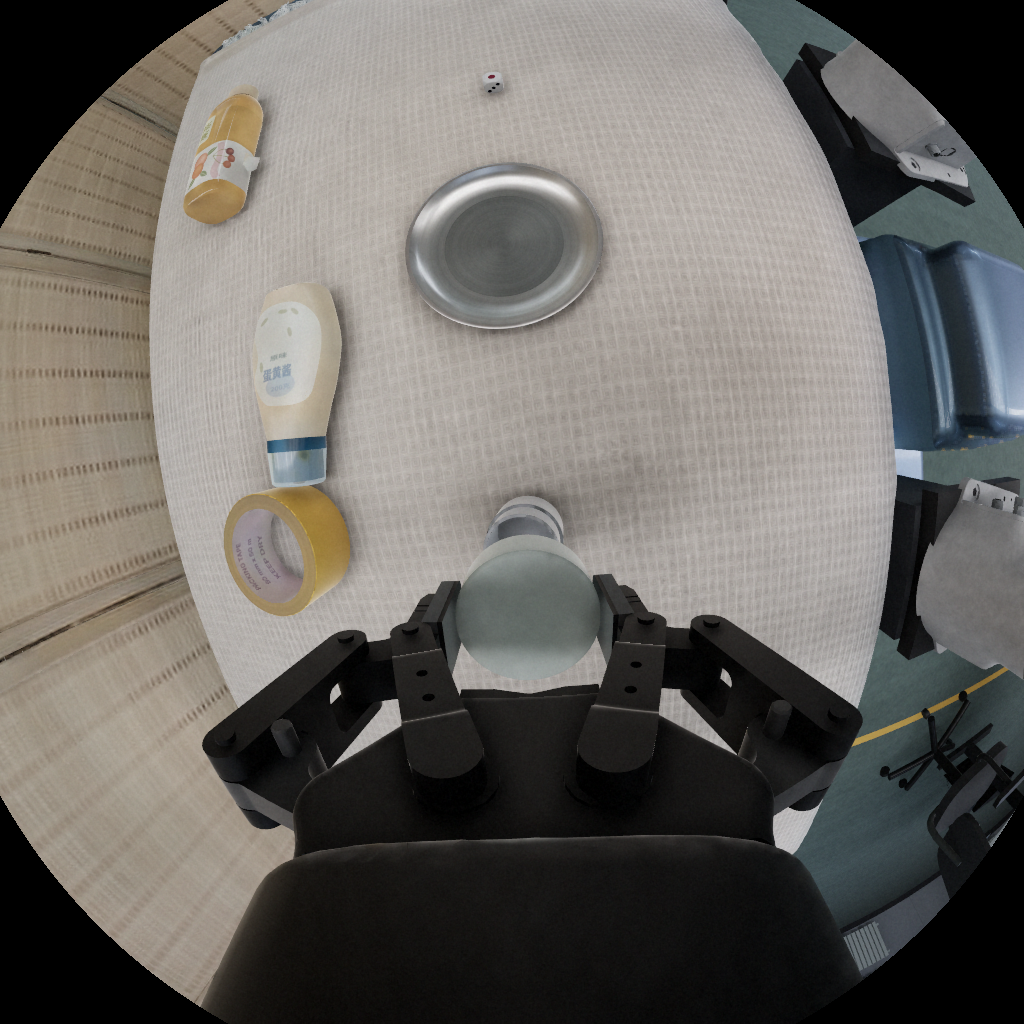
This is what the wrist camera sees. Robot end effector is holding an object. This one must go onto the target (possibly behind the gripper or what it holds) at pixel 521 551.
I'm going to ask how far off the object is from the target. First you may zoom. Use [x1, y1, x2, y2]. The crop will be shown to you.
[430, 450, 680, 700]
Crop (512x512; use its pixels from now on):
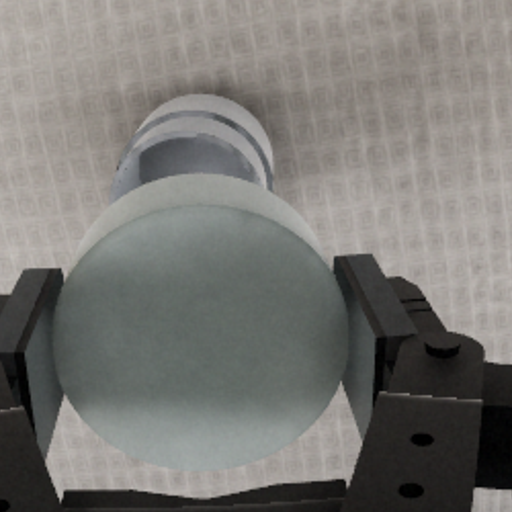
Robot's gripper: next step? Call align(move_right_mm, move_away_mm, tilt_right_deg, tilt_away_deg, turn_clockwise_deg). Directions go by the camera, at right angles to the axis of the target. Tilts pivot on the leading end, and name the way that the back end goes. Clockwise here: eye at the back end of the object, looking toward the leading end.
align(-8.5, 6.9, -5, 2, 0)
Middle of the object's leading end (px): [199, 300]
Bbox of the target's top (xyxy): [109, 132, 264, 280]
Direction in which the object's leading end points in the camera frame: [0.03, -0.19, 0.98]
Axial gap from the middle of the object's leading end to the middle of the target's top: 74.4 mm
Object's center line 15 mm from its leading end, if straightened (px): [192, 333]
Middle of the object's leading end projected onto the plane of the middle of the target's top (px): [221, 193]
